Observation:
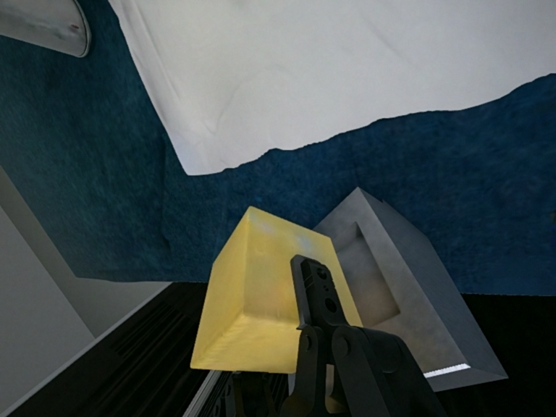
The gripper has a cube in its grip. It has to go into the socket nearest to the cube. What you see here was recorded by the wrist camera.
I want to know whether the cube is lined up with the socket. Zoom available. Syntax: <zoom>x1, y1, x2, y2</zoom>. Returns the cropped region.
<zoom>180, 77, 520, 417</zoom>
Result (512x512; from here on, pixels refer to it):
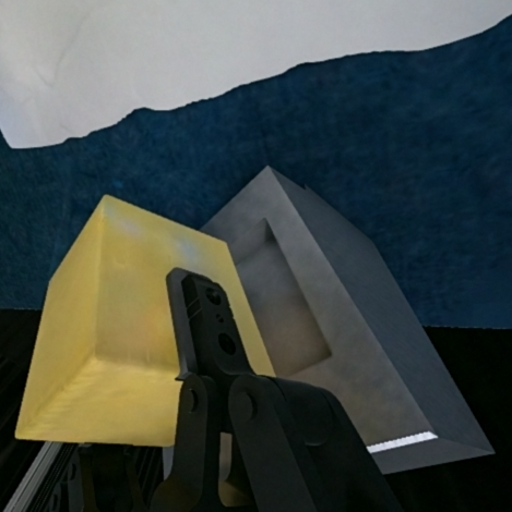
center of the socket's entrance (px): [234, 310]
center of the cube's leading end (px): [200, 338]
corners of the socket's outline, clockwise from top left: [182, 285], [265, 216], [334, 357], [199, 417]
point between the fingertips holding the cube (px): [143, 323]
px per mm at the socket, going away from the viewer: 1.4

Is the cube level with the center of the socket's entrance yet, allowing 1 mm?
no
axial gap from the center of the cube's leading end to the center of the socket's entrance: 15.8 mm
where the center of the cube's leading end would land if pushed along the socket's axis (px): [224, 346]

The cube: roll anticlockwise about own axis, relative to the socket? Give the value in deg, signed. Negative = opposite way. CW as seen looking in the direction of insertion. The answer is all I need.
2

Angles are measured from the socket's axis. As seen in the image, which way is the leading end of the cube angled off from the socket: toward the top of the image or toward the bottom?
top

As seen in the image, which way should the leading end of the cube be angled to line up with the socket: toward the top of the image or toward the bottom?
bottom

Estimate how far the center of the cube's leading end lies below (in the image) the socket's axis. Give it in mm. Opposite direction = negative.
18.4

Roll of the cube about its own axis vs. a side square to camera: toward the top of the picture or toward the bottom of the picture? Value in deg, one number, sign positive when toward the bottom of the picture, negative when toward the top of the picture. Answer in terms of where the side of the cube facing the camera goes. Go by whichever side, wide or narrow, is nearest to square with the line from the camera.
-33
